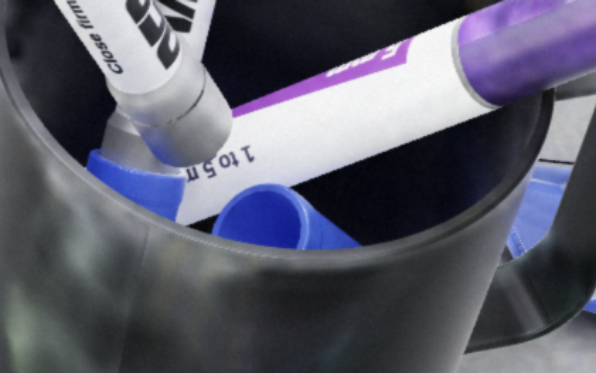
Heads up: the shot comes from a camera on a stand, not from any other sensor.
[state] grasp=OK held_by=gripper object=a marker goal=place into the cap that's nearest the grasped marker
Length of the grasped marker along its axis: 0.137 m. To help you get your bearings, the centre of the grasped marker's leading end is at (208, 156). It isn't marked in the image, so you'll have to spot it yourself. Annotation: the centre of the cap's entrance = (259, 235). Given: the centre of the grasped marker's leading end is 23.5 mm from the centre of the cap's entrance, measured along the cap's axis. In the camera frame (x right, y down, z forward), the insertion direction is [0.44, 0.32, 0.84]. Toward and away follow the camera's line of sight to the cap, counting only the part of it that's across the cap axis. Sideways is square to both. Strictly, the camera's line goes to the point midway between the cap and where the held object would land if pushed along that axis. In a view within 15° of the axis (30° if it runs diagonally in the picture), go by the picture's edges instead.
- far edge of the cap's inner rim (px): (227, 212)
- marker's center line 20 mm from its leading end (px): (160, 84)
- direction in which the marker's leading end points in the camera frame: [0.31, 0.48, 0.82]
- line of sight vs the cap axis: 35°
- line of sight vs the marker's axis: 37°
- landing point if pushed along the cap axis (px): (283, 211)
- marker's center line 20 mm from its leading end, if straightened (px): (141, 106)
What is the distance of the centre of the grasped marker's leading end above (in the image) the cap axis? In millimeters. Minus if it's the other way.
+5.0
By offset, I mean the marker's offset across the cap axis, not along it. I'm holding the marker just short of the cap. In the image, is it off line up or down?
up
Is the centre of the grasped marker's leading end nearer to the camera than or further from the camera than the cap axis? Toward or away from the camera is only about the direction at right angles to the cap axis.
nearer
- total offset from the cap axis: 5.1 mm
